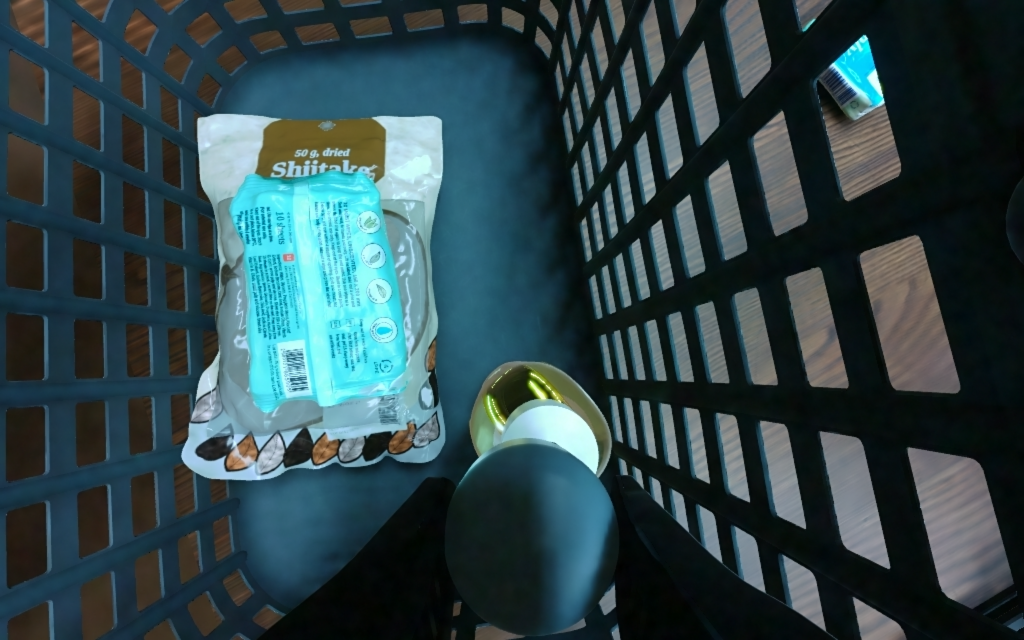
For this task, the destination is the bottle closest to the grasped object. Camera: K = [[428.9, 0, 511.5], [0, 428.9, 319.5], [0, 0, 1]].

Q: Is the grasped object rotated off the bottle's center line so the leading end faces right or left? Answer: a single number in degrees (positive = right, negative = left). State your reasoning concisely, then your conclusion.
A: Leading end at [527, 513]
20 mm back along its center line: [531, 535]
If it were straight, that would be at [530, 549]
The difference has a component of 0.7 px right
At about 5.34 px/mm, that's 0.7 / 5.34 = 0.1 mm
Its back end leans asin(0.1 / 20) = 0° that way
Final answer: 0
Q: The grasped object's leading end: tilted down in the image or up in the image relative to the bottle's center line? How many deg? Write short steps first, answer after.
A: Leading end at [527, 513]
20 mm back along its center line: [531, 535]
If it were straight, that would be at [530, 549]
The difference has a component of 13.5 px up in the image
At about 5.62 px/mm, that's 13.5 / 5.62 = 2.4 mm
Its back end leans asin(2.4 / 20) = 7° that way, so its leading end points down in the image
Final answer: down, 7°
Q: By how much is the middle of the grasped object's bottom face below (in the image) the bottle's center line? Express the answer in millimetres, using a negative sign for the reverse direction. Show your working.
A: Leading end at [527, 513], bottle at [549, 456]
Gap along the axis ≈ 19.1 mm
Pushed straight on, it lands at [525, 490]
Its miss has a component of 34.3 px down in the image
Scale that way ≈ 3.71 px/mm
Offset = 34.3 / 3.71 = 9.2 mm
Final answer: 9.2
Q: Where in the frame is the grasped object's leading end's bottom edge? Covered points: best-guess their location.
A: [528, 595]
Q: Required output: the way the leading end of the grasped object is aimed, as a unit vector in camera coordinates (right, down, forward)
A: [0.00, 0.23, 0.97]
